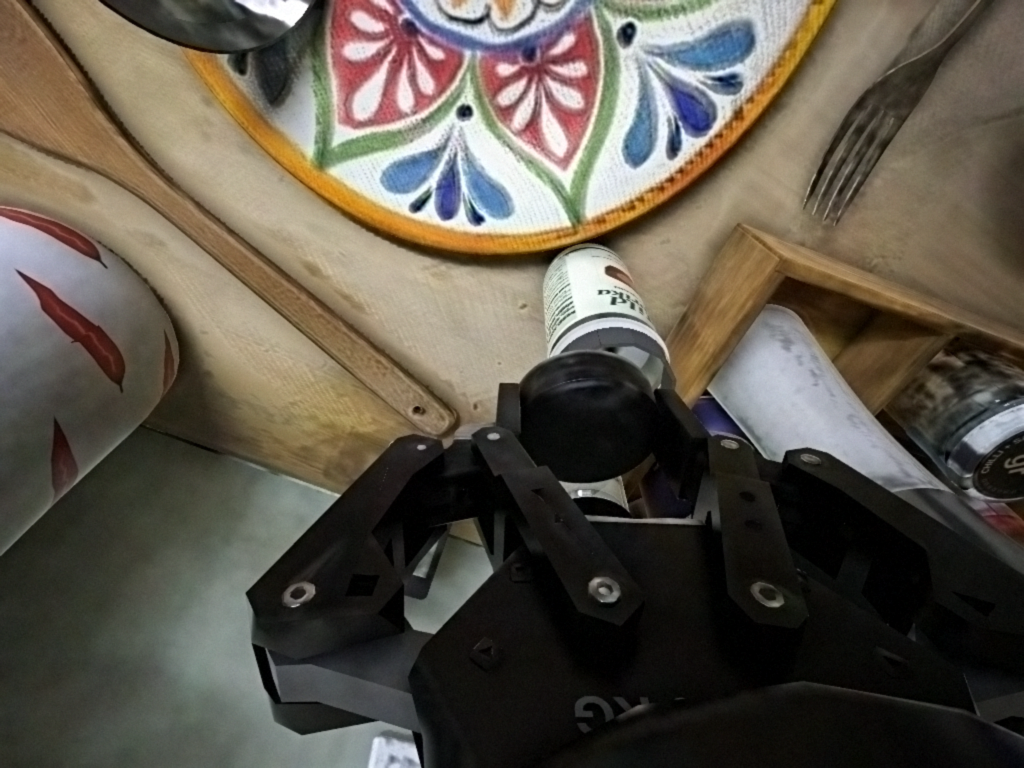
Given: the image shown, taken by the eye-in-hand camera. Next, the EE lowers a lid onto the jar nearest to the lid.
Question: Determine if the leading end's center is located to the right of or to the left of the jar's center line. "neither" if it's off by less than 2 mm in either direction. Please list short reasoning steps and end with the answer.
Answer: Leading end at (582, 406), jar at (613, 395)
Gap along the axis ≈ 2.5 mm
Pushed straight on, it lands at (581, 402)
Its miss has a component of 33.0 px to the left
Scale that way ≈ 2.73 px/mm
Offset = 33.0 / 2.73 = 12.1 mm
So: Left

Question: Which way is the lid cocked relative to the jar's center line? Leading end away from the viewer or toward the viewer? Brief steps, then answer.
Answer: If it were straight, the lid would be seen about 38° from end-on
It's seen about 42° from end-on
Its back end leans 42 - 38 = 4° away from the viewer, so its leading end points toward the viewer
So: Toward

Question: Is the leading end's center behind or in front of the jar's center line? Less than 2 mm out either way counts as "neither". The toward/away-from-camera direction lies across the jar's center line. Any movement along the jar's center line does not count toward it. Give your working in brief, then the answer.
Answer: Leading end at (582, 406), jar at (613, 395)
Gap along the axis ≈ 2.5 mm
Pushed straight on, it lands at (581, 402)
Its miss has a component of 0.2 px away from the viewer
Scale that way ≈ 2.13 px/mm
Offset = 0.2 / 2.13 = 0.1 mm
So: neither

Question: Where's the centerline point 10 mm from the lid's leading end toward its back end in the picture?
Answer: (585, 424)

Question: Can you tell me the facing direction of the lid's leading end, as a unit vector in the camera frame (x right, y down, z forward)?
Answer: [0.01, -0.62, 0.78]

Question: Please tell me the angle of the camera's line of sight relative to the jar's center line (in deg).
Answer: 38

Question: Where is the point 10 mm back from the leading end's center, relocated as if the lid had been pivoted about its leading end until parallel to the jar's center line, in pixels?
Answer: (584, 423)

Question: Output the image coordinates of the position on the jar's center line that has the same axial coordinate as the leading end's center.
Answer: (614, 399)
